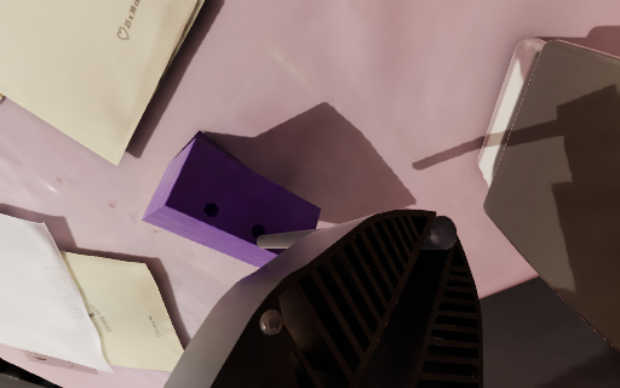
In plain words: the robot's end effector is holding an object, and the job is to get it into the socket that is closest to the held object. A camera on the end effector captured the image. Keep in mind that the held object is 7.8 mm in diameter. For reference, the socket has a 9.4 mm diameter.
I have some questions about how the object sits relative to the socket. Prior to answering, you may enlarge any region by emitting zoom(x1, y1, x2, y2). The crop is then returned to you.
zoom(210, 180, 340, 310)
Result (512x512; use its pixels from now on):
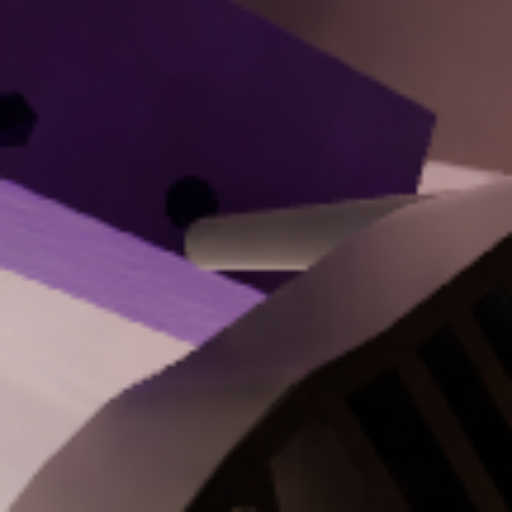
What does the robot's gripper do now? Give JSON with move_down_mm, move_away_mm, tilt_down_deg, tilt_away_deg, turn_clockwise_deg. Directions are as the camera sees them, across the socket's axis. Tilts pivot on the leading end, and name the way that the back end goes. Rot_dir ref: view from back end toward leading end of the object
{"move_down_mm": -6.4, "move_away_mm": 5.8, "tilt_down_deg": -2, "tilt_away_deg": 12, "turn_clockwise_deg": 0}
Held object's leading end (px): (207, 243)
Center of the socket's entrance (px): (192, 204)
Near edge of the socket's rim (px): (166, 210)
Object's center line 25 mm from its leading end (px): (263, 240)
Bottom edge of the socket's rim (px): (198, 234)
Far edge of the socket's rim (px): (217, 199)
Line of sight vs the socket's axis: 29°
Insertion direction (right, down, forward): [-0.60, 0.20, 0.78]
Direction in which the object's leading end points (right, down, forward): [-0.42, 0.14, 0.90]
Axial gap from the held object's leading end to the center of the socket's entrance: 12.8 mm
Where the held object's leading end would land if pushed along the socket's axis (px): (168, 251)
